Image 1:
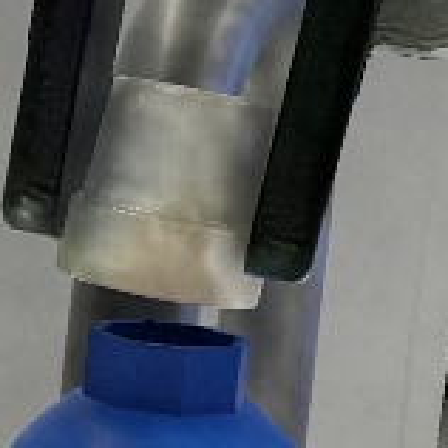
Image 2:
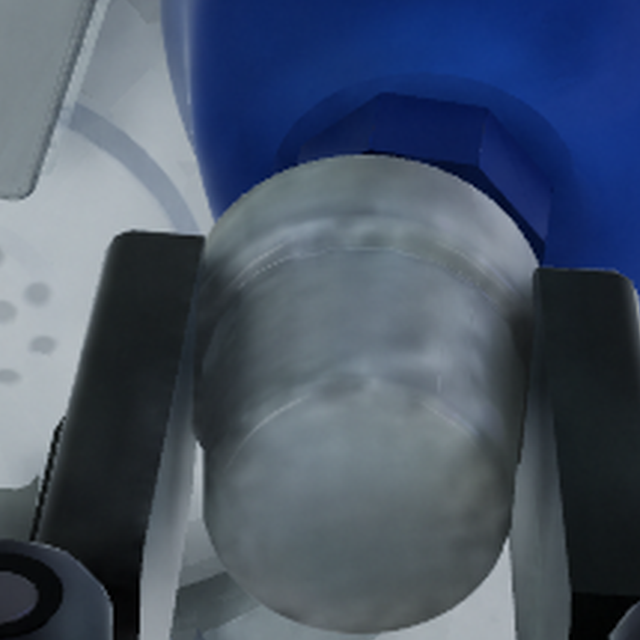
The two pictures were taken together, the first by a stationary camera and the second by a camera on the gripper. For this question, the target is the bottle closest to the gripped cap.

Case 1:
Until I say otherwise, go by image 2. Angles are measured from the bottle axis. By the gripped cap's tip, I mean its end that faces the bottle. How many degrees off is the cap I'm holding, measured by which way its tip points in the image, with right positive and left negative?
-6°

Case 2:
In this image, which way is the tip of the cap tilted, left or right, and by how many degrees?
Left, 6 degrees

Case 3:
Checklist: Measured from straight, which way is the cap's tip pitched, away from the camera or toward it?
The tip is pitched 2° away from the camera.

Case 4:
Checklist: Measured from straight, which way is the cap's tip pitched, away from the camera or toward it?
The tip is pitched 2° away from the camera.

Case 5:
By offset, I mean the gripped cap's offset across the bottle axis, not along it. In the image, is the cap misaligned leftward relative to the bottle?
Yes
